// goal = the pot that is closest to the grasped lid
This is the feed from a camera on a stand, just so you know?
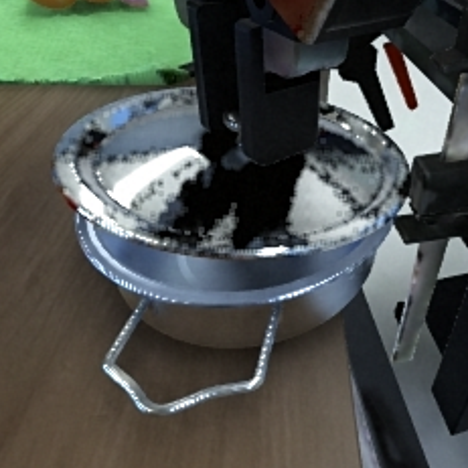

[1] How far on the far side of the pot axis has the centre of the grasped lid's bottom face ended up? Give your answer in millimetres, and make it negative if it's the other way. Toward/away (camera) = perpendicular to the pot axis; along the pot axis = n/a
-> -4.0

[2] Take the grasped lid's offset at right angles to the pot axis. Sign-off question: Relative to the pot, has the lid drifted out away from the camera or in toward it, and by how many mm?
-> In toward the camera, 4.0 mm

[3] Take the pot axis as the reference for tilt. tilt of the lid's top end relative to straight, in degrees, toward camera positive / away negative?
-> -5°

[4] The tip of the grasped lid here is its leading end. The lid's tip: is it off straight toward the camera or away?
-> Toward, by 5°.

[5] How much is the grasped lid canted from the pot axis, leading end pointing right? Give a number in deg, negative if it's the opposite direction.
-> -7

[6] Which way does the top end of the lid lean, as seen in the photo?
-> Right
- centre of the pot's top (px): (250, 178)
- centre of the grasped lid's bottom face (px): (252, 155)
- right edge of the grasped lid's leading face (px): (382, 159)
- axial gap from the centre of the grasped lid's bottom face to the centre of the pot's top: 12.2 mm
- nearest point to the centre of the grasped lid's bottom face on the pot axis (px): (248, 148)
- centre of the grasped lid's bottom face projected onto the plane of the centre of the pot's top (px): (254, 186)
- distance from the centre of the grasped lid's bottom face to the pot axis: 4.1 mm
